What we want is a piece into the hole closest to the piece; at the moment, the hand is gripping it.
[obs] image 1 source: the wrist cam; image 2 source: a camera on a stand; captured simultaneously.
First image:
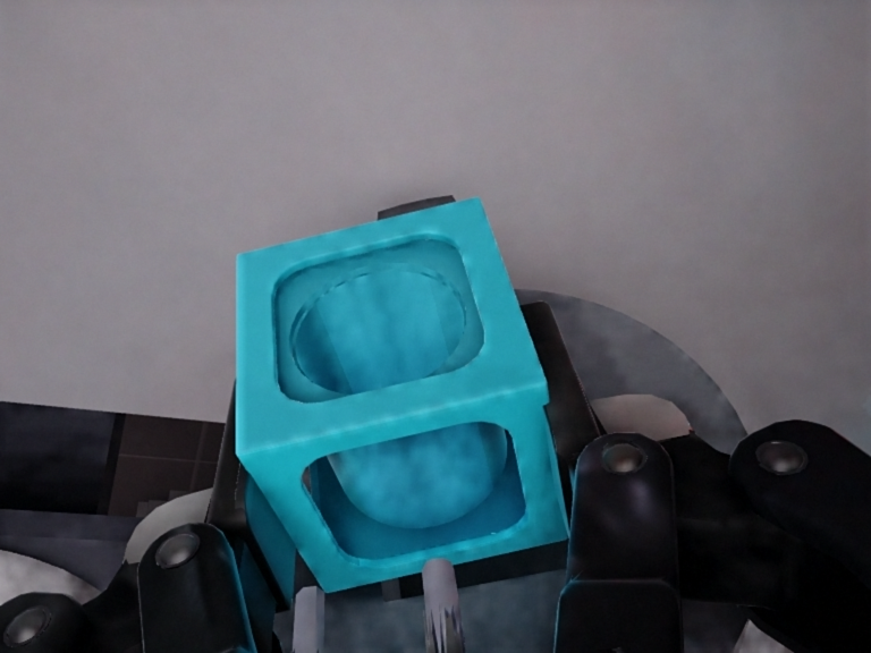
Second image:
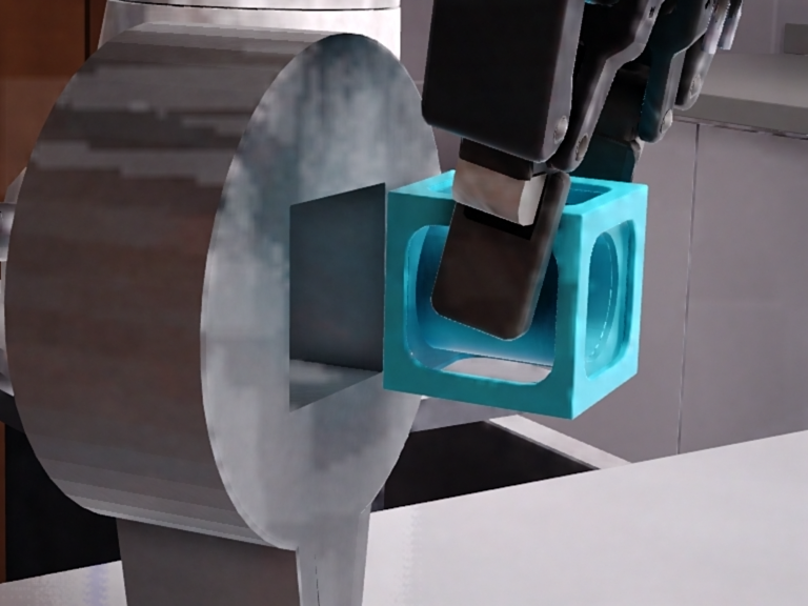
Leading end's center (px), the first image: [426, 465]
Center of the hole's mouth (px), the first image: [476, 481]
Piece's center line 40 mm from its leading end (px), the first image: [378, 329]
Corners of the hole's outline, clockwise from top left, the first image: [362, 417], [553, 375], [614, 558], [384, 609]
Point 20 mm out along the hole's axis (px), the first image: [464, 429]
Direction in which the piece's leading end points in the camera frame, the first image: [0.18, 0.67, 0.71]
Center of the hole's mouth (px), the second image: [339, 293]
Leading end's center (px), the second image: [425, 273]
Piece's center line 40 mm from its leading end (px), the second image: [591, 296]
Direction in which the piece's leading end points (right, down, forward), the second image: [-0.91, -0.13, 0.40]
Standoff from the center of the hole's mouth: 17.5 mm
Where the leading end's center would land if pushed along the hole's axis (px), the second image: [357, 265]
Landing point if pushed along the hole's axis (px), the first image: [439, 509]
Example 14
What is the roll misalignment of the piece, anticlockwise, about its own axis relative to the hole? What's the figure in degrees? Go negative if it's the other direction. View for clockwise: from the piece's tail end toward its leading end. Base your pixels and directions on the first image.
1.4
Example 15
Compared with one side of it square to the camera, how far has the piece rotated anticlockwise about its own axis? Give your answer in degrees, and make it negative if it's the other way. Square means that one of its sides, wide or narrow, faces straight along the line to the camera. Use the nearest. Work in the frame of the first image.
-6.6
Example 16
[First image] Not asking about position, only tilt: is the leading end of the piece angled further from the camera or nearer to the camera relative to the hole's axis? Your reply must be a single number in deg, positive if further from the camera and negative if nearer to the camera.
-1.3
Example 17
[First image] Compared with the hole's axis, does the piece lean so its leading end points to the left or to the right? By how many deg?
Right, 1.3°
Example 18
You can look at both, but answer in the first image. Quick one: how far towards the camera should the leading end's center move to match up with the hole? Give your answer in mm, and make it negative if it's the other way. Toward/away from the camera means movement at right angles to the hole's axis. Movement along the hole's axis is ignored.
-4.3
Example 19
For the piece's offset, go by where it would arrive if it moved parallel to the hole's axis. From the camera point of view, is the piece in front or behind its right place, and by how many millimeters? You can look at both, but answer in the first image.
In front, 4.3 mm
